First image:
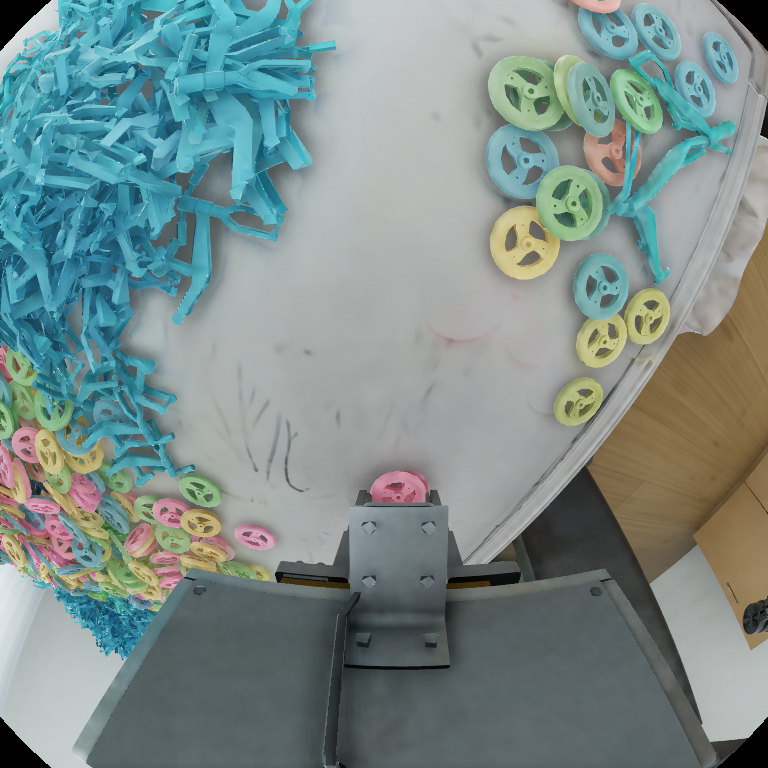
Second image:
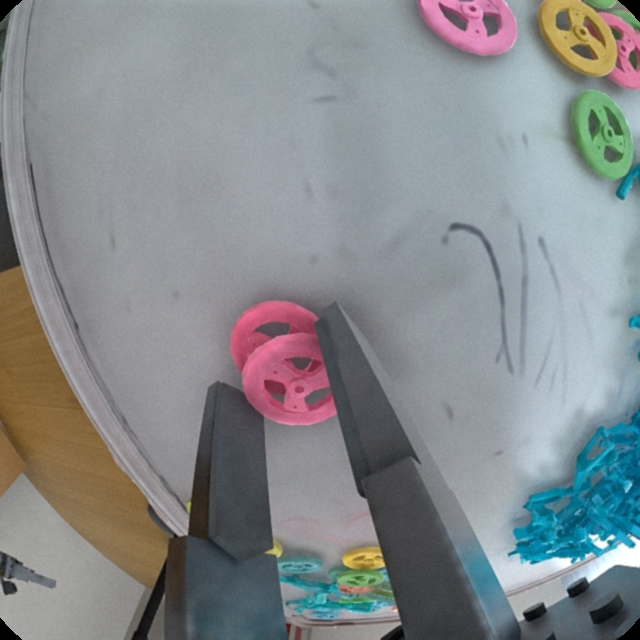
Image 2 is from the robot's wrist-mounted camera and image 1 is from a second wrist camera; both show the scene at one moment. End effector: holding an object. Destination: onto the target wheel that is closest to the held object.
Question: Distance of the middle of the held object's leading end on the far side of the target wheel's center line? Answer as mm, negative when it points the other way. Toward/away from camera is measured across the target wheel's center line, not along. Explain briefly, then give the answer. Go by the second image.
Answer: The second image: leading end at (298, 377), target wheel at (278, 355)
The first image: leading end at (398, 491), target wheel at (402, 492)
Let g be the gap along the axis, d the offset away from the second image's camera, and s the offset to the right in the second image
s ≈ 7.5 mm
In the second image it looks 3.6 mm out along the axis: 0.52 g + 0.85 d - 0.07 s = 3.6
In the first image it looks -0.8 mm out along the axis: 0.77 g - 0.33 d - 0.54 s = -0.8
Solving: g = 5.0 mm, d = 1.8 mm
So: 1.8
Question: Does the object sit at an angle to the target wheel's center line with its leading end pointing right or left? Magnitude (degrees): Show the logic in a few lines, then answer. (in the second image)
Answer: Leading end at (298, 377)
10 mm back along its center line: (300, 402)
If it were straight, that would be at (293, 399)
The difference has a component of 7.7 px right
At about 4.04 px/mm, that's 7.7 / 4.04 = 1.9 mm
Its tail end leans asin(1.9 / 10) = 11° that way, so its leading end points left
So: Left, 11 deg
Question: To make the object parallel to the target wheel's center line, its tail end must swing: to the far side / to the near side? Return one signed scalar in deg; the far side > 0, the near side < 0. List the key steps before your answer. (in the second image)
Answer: Leading end at (298, 377)
10 mm back along its center line: (300, 402)
If it were straight, that would be at (293, 399)
The difference has a component of 1.6 px to the far side
At about 3.15 px/mm, that's 1.6 / 3.15 = 0.5 mm
Its tail end leans asin(0.5 / 10) = 3° that way, so its leading end points to the near side
So: -3
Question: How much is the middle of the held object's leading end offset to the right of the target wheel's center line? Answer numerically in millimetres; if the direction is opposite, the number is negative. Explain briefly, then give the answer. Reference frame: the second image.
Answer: Leading end at (298, 377), target wheel at (278, 355)
Gap along the axis ≈ 5.0 mm
Pushed straight on, it lands at (301, 368)
Its miss has a component of 26.2 px right
Scale that way ≈ 3.48 px/mm
Offset = 26.2 / 3.48 = 7.5 mm
So: 7.5
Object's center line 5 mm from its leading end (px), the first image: (398, 497)
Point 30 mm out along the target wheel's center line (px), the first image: (407, 536)
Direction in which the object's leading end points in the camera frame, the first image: [0.04, -0.38, 0.93]
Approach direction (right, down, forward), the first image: [-0.04, -0.54, 0.84]
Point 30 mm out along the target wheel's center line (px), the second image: (249, 424)
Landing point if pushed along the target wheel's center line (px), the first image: (397, 485)
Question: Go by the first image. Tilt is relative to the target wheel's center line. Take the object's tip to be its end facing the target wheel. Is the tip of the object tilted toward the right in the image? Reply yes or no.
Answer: yes
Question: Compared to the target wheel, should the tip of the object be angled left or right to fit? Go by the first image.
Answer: Left.
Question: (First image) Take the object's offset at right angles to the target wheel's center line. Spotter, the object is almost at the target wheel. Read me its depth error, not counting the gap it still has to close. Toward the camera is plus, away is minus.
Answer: +7.4 mm
